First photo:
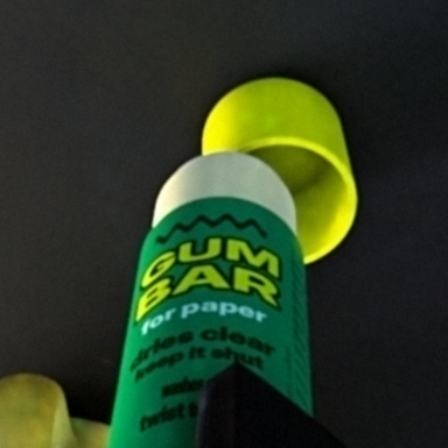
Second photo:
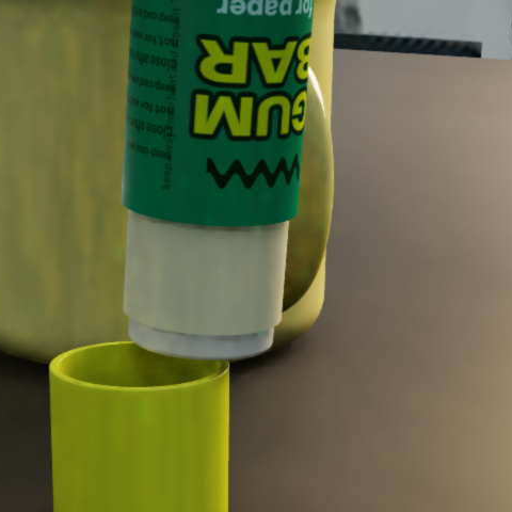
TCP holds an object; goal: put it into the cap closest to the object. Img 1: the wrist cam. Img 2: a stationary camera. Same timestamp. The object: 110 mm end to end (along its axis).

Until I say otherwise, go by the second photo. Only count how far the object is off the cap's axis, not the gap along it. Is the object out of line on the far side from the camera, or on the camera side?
On the far side from the camera, 3.1 mm.
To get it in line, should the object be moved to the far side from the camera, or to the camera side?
To the camera side, 3.1 mm.
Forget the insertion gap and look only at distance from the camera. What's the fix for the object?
Move it toward the camera.
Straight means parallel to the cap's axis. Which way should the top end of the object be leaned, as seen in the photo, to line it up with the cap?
Left
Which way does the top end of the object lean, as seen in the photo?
Right
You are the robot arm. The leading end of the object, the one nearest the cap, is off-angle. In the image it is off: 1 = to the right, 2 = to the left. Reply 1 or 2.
2
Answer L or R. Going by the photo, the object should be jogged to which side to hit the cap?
L
